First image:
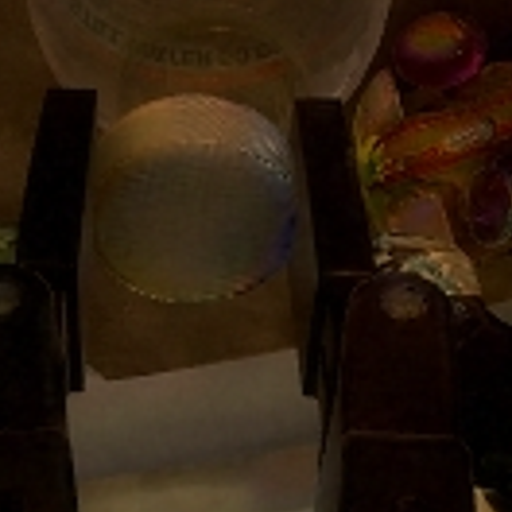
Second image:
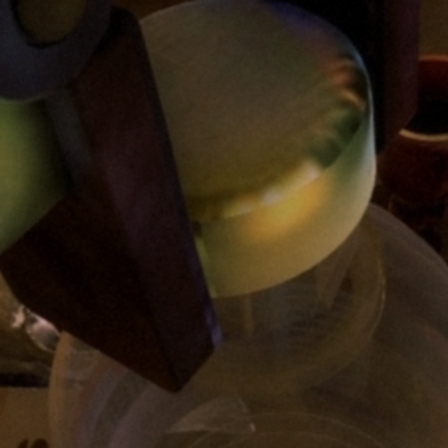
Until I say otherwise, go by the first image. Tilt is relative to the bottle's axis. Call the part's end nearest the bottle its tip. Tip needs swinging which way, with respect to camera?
Toward the camera.
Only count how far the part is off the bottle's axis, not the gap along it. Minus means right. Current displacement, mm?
3.1 mm
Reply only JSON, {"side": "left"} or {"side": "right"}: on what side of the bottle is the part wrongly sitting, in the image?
{"side": "left"}
